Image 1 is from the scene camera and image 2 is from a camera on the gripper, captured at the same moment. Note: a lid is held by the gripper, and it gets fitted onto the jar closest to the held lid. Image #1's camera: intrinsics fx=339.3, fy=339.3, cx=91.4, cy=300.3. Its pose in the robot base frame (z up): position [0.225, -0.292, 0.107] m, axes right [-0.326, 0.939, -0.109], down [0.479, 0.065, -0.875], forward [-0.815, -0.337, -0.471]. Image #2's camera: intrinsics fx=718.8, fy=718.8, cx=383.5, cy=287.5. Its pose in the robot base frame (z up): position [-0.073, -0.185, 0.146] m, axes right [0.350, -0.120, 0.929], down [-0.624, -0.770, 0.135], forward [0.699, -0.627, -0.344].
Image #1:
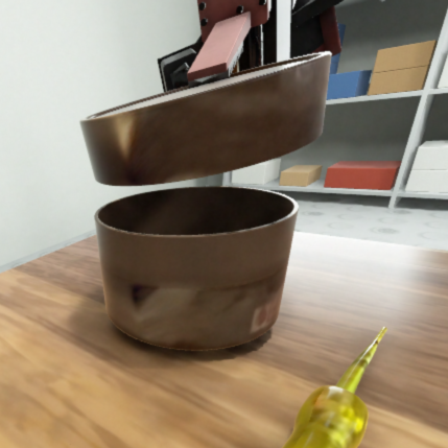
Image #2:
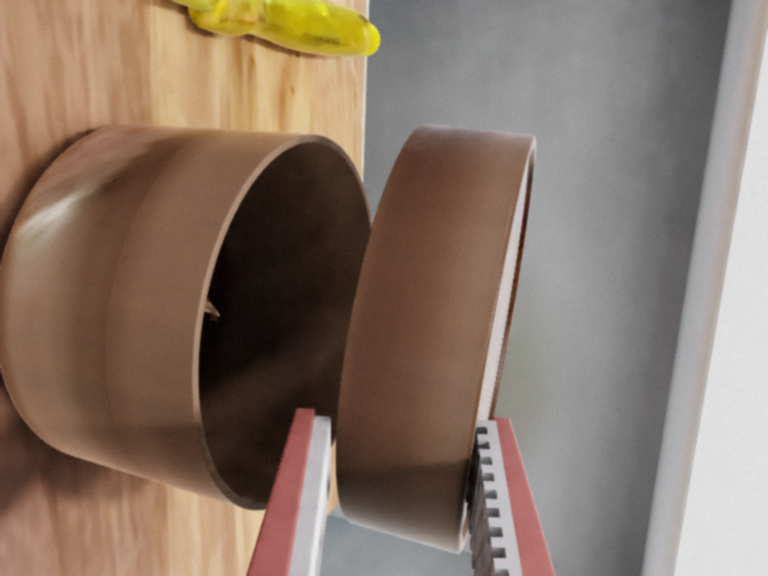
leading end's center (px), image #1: [196, 151]
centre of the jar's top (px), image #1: [188, 205]
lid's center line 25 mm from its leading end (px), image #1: [191, 90]
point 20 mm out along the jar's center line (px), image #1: [189, 163]
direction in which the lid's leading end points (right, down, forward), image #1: [0.24, 0.83, 0.49]
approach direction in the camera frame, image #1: [0.11, 0.88, 0.47]
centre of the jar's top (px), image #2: [305, 322]
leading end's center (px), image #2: [398, 322]
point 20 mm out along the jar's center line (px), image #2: [376, 334]
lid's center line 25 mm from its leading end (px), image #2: [498, 341]
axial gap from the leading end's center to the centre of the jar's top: 25 mm
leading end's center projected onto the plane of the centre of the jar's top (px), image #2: [307, 308]
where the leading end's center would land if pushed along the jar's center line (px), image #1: [194, 206]
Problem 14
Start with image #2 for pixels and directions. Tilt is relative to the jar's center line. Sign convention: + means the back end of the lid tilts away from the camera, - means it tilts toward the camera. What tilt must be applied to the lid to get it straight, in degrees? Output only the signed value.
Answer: -8.0
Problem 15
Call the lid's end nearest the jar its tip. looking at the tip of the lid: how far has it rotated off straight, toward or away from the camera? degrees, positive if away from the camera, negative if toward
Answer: -8.0°
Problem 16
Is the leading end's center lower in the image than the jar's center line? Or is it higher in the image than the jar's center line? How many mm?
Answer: higher, 4 mm
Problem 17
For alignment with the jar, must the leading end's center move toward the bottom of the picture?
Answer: yes
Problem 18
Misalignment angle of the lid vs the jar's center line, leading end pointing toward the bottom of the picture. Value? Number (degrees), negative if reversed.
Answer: -1.3
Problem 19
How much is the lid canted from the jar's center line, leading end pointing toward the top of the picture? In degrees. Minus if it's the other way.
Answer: 1.3
